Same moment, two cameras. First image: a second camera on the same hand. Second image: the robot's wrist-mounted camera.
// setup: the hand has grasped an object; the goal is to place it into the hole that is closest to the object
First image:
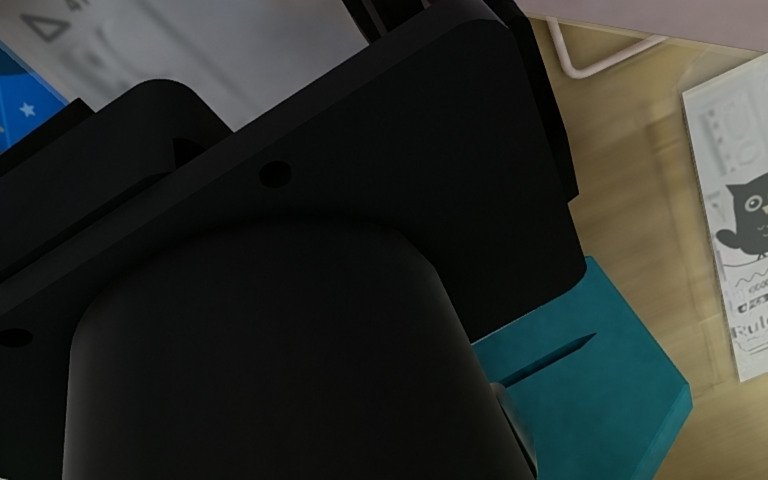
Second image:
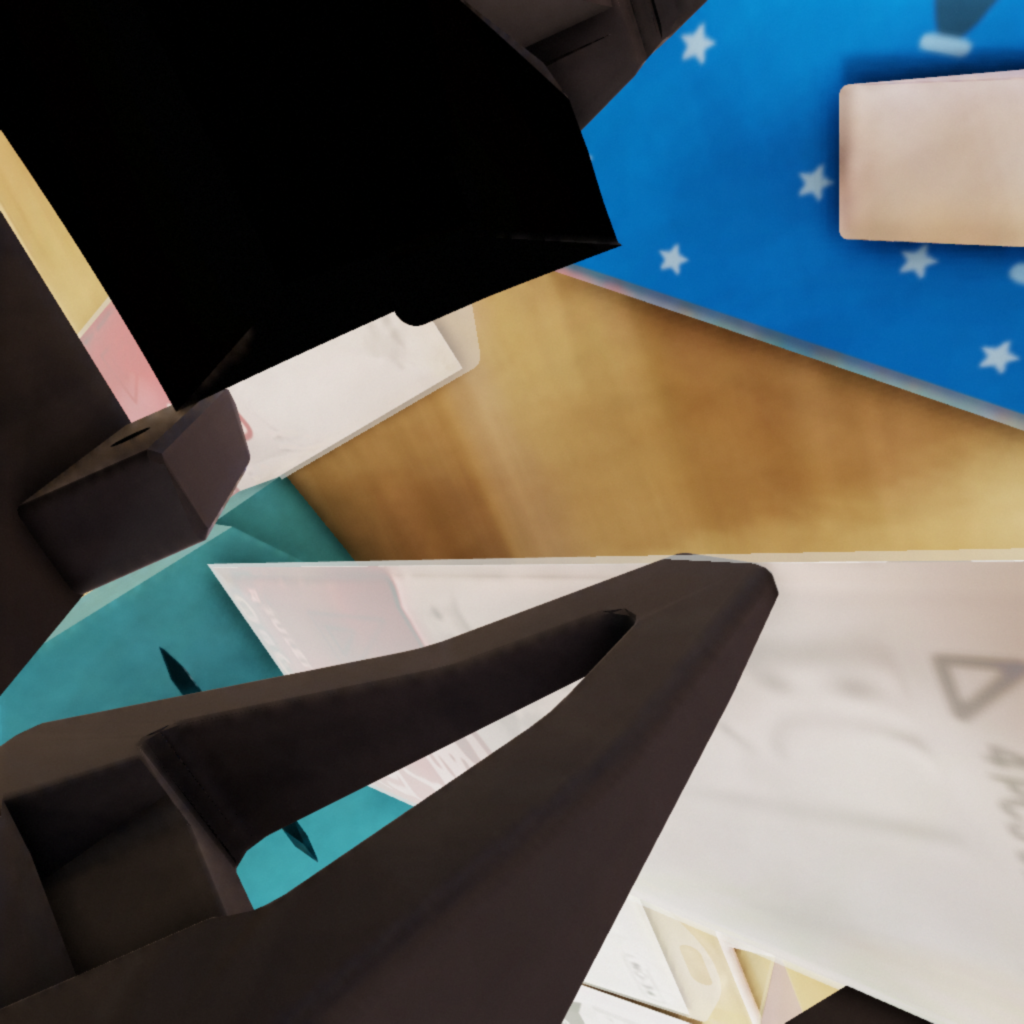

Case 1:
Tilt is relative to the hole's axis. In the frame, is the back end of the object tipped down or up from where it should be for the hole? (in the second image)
up
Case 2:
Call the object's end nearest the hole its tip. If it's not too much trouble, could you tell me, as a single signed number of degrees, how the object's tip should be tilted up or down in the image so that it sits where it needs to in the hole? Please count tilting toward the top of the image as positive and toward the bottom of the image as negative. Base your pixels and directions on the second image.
+5°
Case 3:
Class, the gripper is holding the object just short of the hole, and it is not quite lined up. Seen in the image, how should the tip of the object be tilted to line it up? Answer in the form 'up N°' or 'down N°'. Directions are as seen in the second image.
up 5°
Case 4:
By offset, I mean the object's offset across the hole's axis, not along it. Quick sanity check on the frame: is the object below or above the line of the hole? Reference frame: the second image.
Above
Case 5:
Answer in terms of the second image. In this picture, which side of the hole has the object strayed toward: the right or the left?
It has strayed toward the right.
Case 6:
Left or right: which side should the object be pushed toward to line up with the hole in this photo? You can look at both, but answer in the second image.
left
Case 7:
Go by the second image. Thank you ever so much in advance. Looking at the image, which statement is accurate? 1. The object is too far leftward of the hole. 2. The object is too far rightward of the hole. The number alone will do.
2
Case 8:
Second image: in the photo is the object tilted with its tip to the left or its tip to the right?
left
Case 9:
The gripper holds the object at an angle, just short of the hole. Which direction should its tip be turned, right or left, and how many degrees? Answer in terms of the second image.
Right, 7 degrees
